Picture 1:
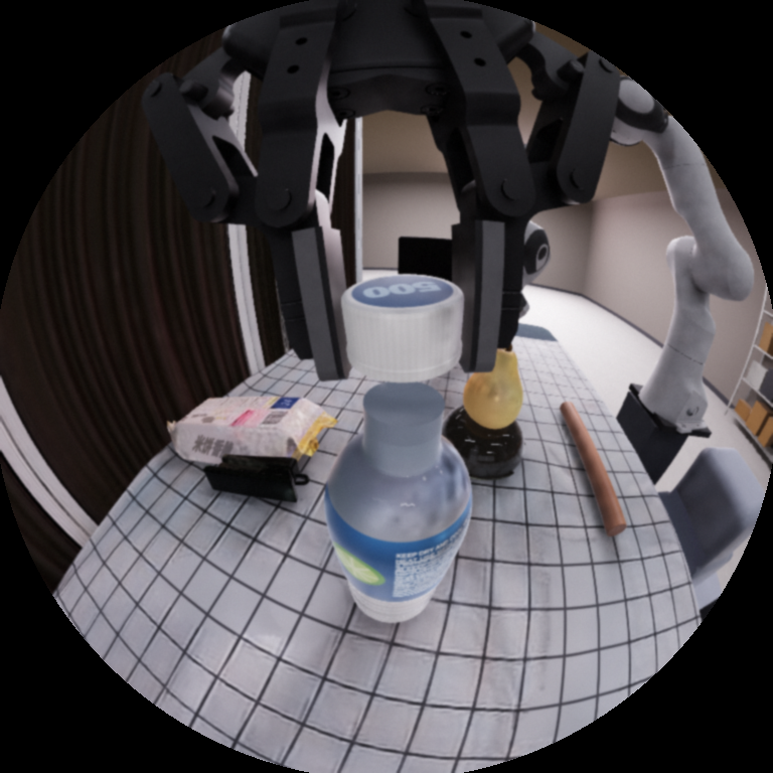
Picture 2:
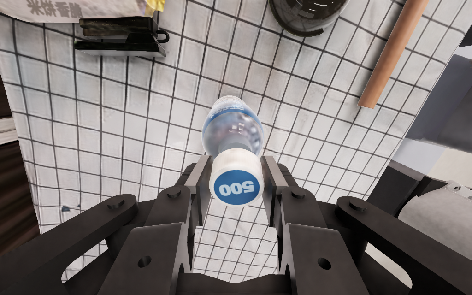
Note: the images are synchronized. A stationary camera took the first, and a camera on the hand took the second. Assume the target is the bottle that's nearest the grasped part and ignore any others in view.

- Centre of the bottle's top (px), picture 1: x=404, y=400
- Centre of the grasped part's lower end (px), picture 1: x=404, y=348
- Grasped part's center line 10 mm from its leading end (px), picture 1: x=403, y=314
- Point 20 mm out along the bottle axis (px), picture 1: x=406, y=338
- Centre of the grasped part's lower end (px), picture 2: x=236, y=169
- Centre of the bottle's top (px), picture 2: x=236, y=158
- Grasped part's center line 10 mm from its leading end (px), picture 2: x=236, y=180
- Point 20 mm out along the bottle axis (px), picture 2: x=238, y=172
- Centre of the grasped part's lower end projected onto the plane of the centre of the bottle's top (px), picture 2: x=235, y=158
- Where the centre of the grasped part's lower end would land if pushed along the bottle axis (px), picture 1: x=402, y=400
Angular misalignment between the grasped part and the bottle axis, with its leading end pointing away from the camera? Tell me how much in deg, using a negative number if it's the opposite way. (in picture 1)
8
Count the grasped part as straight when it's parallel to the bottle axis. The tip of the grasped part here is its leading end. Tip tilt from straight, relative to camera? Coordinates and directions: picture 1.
8° away from the camera.
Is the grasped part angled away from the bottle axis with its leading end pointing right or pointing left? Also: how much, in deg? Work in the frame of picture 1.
3 degrees right
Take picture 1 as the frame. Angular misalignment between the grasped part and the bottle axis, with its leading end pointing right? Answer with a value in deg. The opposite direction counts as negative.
3
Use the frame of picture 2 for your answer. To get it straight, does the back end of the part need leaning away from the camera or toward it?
Toward the camera
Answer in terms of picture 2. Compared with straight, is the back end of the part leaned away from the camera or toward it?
Away from the camera
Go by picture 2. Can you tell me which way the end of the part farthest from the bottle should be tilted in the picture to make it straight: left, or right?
Right
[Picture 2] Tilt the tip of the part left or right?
Left
